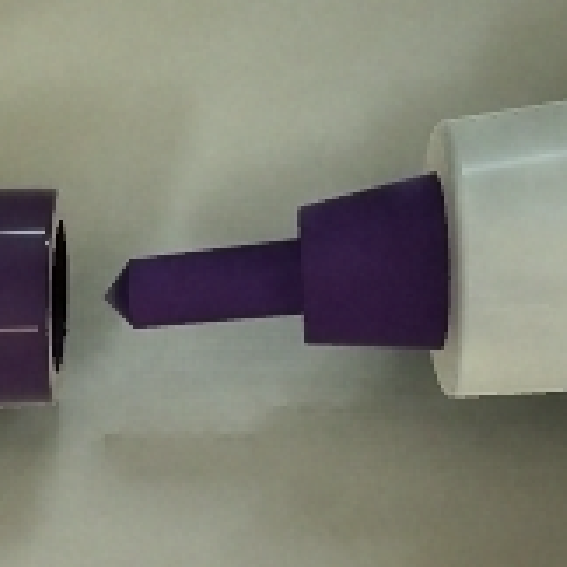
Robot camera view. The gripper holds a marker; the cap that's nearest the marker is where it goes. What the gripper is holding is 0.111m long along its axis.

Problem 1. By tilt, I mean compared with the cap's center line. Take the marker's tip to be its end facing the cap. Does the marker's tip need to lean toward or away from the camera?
It needs to lean toward the camera.
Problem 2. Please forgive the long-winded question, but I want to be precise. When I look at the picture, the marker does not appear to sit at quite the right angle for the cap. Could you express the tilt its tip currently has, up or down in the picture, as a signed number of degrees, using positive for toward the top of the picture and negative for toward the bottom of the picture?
-5°
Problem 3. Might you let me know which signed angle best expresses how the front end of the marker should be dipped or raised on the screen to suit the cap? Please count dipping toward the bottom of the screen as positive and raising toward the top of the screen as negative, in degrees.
-5°
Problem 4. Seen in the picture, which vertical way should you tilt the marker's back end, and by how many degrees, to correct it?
Down, 5°
